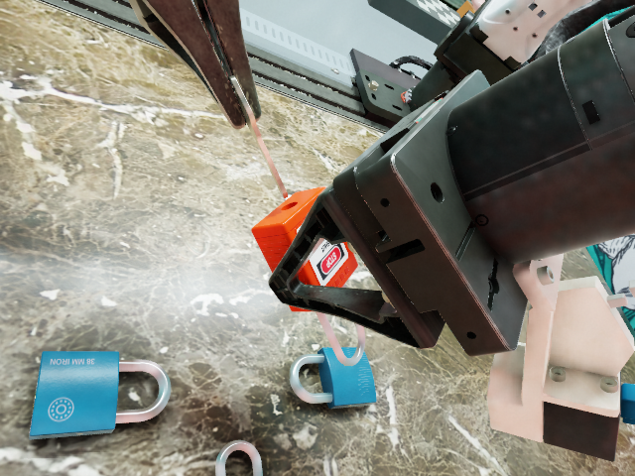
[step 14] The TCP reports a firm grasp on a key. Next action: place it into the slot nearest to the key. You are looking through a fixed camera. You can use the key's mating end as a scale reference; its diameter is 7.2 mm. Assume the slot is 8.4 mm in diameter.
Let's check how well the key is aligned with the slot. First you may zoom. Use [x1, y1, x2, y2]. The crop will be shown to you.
[250, 130, 350, 230]
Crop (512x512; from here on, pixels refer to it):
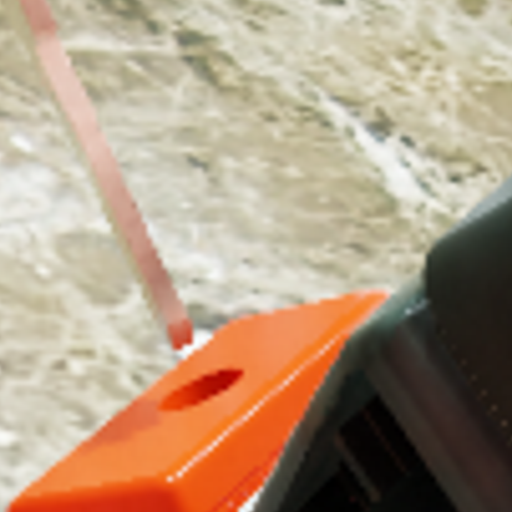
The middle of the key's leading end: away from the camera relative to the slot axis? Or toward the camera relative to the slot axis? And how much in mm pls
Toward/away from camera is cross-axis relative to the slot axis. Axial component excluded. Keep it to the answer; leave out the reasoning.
0 mm
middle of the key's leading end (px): (183, 345)
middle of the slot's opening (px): (200, 390)
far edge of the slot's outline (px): (195, 379)
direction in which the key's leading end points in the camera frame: [0.39, 0.87, 0.31]
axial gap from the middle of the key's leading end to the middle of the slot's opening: 4 mm
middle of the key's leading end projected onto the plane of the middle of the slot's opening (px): (203, 389)
